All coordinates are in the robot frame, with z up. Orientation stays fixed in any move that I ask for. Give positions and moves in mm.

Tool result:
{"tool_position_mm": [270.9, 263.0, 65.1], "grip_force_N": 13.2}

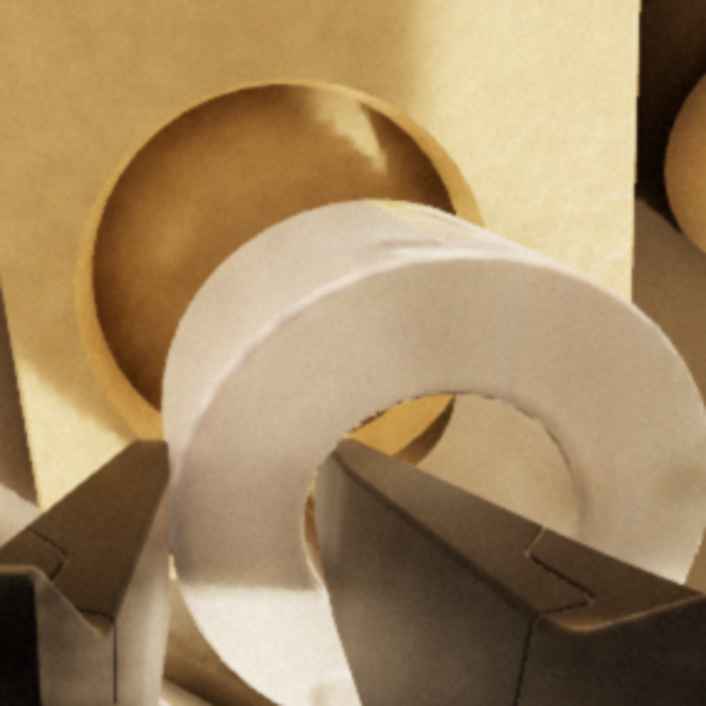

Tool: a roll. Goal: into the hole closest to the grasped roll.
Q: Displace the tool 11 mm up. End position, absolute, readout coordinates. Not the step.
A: [270.9, 263.0, 76.1]
